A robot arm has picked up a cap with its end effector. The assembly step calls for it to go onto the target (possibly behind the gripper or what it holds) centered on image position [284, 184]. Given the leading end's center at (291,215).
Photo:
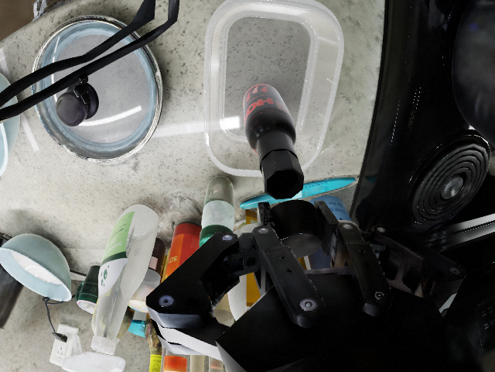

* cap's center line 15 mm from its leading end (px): (294,233)
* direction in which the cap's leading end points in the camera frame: [-0.03, -0.73, 0.68]
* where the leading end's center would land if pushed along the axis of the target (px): (287,200)
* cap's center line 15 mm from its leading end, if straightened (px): (295,232)
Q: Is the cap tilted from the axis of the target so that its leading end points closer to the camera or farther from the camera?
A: closer
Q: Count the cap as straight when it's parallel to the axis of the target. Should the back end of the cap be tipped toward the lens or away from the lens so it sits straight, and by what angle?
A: Toward the lens, 7°
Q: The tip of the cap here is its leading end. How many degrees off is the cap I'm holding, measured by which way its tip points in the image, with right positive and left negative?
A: 3°
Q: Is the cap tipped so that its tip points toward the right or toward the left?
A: Its tip points toward the right.
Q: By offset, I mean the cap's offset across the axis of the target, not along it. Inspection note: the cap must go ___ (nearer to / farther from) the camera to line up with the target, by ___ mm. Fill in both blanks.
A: Nearer to, 15.5 mm
